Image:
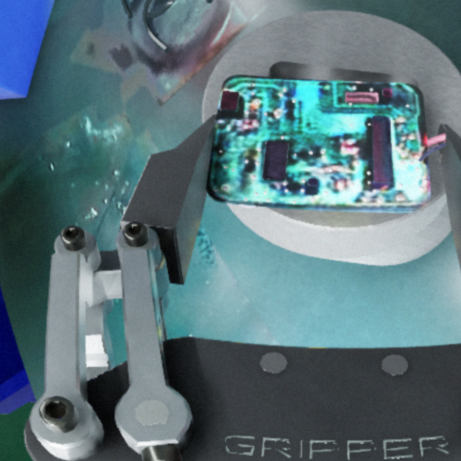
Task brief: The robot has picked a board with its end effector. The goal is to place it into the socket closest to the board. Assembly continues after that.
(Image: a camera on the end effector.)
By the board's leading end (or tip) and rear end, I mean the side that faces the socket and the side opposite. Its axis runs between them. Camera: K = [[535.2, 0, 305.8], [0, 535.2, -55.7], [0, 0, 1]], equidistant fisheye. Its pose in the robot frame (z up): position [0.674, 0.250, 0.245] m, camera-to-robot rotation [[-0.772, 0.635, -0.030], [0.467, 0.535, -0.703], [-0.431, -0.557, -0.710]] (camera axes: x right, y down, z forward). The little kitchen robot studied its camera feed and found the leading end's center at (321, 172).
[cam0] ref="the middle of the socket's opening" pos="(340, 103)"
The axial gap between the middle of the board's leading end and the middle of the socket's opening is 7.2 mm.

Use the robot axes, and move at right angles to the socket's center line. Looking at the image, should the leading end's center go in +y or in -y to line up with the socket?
-y
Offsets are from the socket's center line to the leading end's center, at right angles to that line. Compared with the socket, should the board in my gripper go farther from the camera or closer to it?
It should go farther from the camera.
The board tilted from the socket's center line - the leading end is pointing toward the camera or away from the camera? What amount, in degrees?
7° away
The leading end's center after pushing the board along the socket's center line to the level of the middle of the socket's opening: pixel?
(320, 182)
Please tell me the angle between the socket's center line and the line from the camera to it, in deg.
37
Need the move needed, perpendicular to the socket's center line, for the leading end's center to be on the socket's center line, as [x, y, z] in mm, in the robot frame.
[-19.9, -26.2, -12.1]
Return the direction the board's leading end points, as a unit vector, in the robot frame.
[0.46, -0.10, -0.88]
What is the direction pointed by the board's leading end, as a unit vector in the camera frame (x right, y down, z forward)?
[-0.02, 0.73, 0.68]
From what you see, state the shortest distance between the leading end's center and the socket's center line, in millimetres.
35.0
